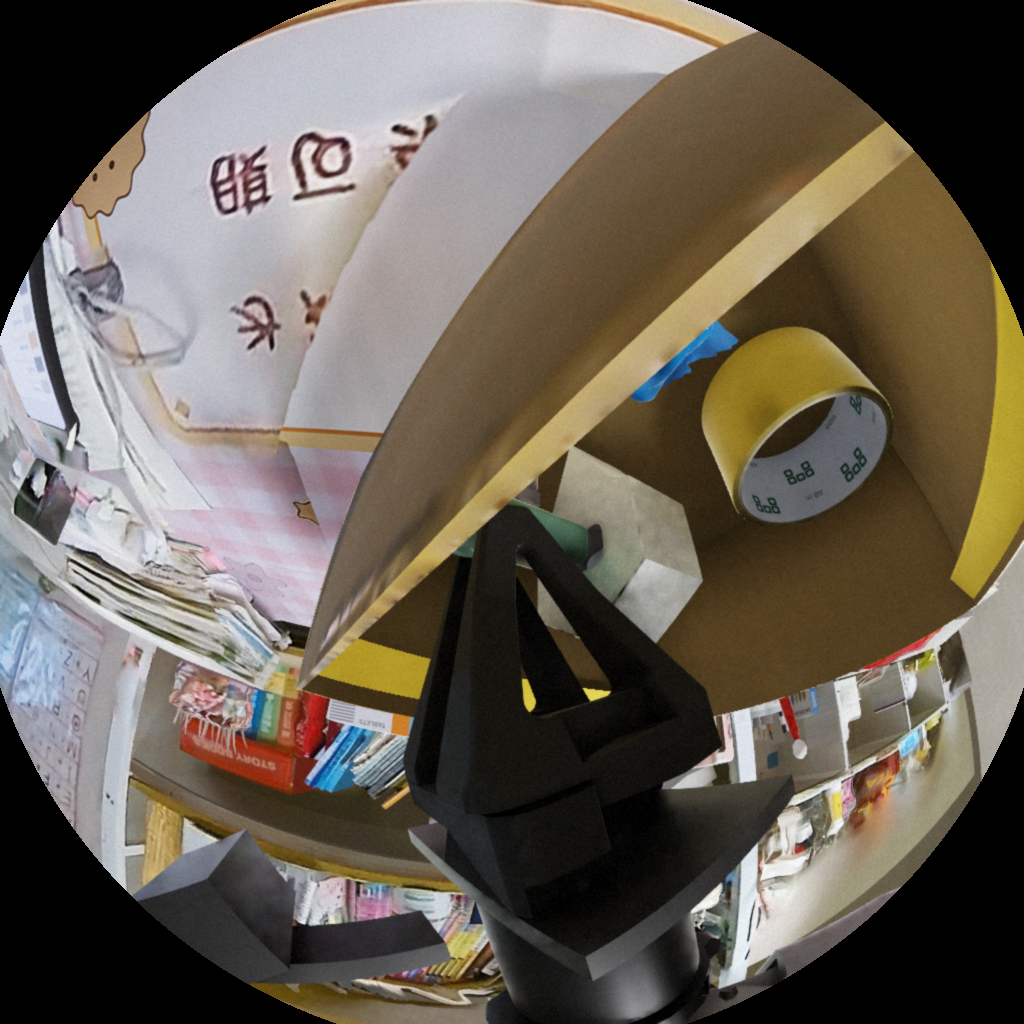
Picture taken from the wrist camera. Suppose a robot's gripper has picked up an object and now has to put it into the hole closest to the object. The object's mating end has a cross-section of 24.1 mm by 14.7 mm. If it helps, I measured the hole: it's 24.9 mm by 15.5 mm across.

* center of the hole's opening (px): [580, 553]

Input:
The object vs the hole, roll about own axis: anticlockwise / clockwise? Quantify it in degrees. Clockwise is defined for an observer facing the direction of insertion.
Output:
13° clockwise

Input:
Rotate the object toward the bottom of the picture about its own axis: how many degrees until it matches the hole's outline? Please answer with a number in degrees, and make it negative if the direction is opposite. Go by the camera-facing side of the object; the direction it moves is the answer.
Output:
-13
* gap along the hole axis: 2.0 mm
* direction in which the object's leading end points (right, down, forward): [0.87, 0.32, 0.37]

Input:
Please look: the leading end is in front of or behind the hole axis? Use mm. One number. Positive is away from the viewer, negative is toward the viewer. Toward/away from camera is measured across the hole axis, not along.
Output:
1.6
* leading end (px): [572, 553]
